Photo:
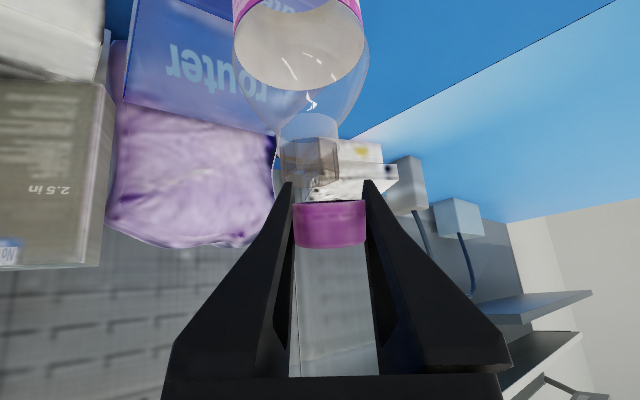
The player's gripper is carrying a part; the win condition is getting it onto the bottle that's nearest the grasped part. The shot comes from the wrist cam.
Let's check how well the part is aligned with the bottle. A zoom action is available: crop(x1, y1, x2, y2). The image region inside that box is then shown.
crop(250, 130, 400, 280)
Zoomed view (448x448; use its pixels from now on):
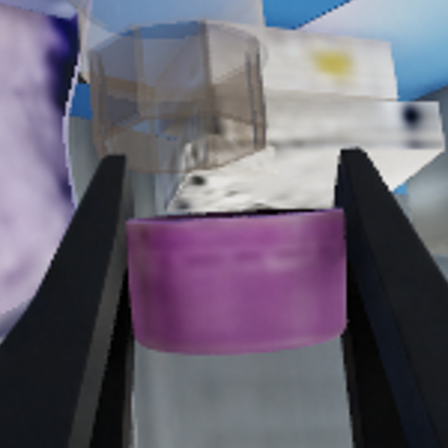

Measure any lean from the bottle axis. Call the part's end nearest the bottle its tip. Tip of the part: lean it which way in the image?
Left

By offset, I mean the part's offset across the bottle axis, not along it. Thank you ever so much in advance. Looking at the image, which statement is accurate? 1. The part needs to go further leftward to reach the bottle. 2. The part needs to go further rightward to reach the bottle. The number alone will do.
1

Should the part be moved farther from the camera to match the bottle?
No

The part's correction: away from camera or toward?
Toward the camera.

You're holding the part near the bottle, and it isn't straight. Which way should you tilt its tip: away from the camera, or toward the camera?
away
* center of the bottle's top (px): (182, 145)
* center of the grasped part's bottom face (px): (233, 213)
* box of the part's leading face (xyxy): [123, 206, 344, 221]
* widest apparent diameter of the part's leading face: 222 px
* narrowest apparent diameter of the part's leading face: 8 px
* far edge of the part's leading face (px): (232, 210)
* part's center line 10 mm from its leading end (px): (237, 286)
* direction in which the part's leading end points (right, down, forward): [-0.06, -1.00, -0.03]
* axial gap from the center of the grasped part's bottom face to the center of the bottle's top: 9.4 mm
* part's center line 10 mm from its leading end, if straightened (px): (240, 285)
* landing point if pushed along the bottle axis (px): (227, 149)
